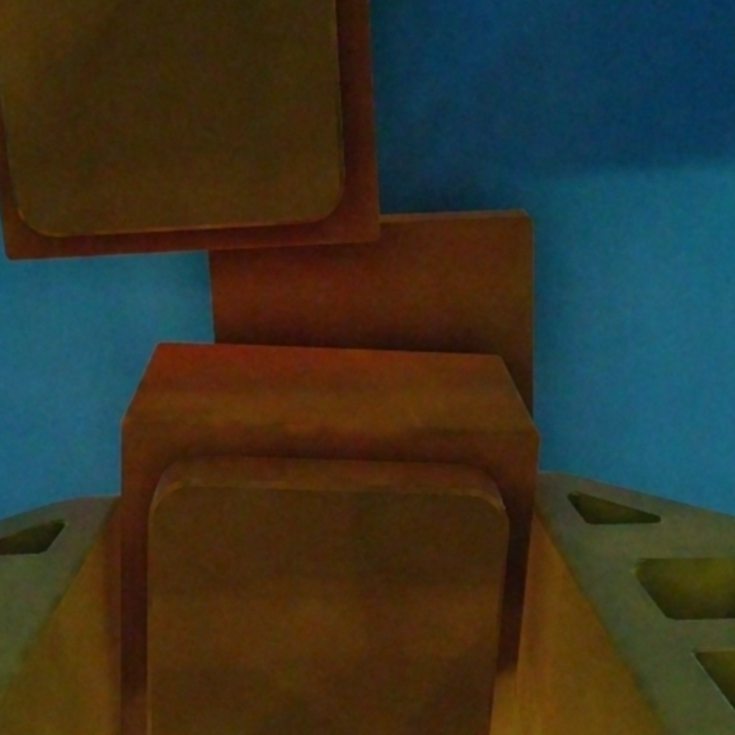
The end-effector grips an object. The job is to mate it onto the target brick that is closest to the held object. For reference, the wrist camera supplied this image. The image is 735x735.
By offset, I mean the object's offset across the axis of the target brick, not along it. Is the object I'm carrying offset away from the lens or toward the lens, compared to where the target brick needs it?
It's offset toward the lens.
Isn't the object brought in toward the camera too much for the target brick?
Yes
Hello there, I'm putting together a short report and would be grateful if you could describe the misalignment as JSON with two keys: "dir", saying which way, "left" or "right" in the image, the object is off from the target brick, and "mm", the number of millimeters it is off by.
{"dir": "left", "mm": 6}
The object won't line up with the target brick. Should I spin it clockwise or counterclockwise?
Spin it 5° counterclockwise.
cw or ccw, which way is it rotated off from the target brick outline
cw
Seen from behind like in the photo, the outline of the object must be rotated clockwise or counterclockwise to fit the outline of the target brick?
counterclockwise
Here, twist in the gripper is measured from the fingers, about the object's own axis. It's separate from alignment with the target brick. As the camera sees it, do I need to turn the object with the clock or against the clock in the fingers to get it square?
against
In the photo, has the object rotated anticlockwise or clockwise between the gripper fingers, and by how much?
It has rotated 5° clockwise between the fingers.
